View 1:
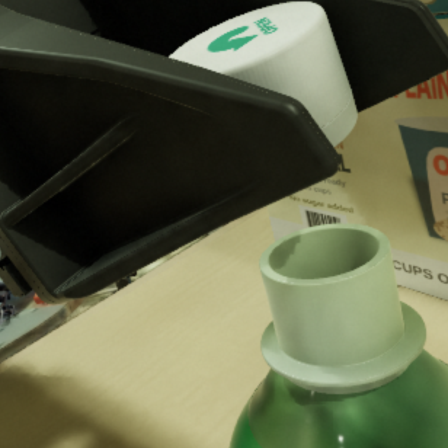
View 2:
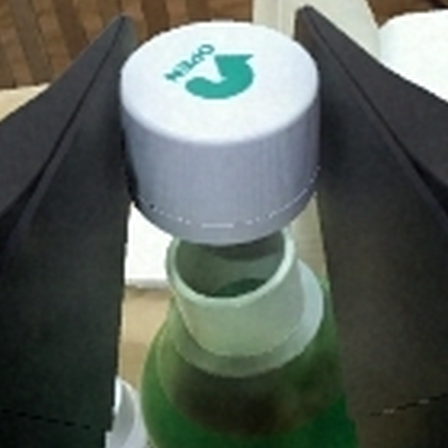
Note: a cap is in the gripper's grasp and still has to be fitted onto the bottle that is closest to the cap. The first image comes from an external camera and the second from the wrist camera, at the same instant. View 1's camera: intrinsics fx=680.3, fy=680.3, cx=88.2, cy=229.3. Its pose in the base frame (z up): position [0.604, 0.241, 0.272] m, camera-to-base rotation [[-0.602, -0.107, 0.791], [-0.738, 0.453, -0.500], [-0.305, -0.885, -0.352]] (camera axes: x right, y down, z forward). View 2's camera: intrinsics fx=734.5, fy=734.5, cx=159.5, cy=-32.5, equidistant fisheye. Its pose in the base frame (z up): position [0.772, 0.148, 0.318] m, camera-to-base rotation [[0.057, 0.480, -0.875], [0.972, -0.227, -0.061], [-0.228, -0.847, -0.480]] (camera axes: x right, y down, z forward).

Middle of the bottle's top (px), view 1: (321, 251)
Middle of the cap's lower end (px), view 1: (272, 138)
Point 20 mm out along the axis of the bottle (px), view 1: (302, 159)
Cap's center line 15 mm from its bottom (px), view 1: (247, 66)
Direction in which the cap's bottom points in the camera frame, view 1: [0.41, 0.80, 0.43]
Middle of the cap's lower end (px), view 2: (221, 173)
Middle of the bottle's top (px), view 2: (229, 252)
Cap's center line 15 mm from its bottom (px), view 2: (219, 102)
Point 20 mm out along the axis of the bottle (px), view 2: (209, 183)
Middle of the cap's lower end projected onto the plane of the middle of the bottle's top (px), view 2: (245, 264)
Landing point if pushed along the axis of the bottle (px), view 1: (298, 255)

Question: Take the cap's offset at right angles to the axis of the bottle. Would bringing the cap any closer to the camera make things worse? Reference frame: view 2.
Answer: Yes

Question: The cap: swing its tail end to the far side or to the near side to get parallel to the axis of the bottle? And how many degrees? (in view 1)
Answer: Far side, 7°
